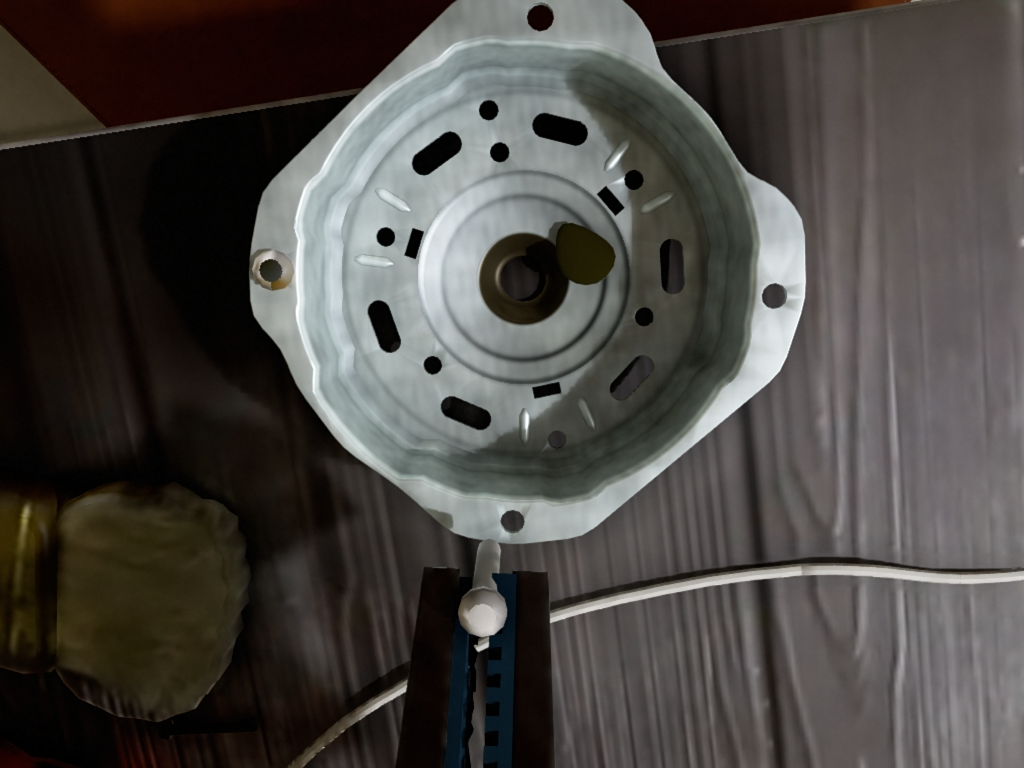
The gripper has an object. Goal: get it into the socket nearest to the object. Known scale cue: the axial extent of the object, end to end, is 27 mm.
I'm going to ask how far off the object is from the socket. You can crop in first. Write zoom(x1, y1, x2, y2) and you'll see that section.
zoom(420, 470, 580, 630)
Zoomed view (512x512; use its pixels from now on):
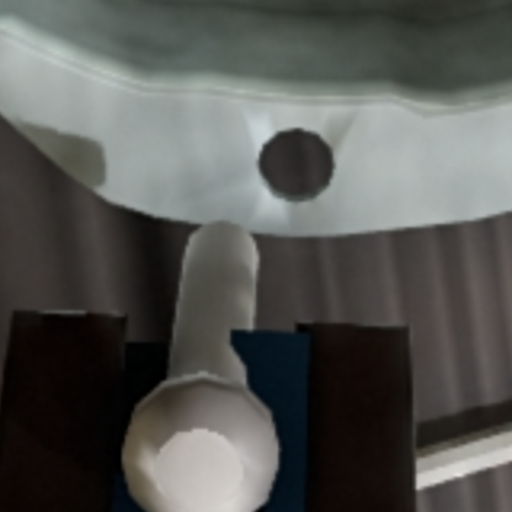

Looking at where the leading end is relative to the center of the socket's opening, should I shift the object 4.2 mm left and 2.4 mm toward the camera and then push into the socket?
Not yet. That move goes the wrong way. Move the object 4.2 mm right and 2.4 mm toward the camera. Then push it straight in.

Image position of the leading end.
[221, 251]

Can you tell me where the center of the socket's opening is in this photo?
[295, 165]

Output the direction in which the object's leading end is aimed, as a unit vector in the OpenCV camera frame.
[0.01, -0.16, 0.99]

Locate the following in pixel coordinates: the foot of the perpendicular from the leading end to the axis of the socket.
[296, 214]

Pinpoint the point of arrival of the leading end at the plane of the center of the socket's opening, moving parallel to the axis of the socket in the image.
[225, 200]
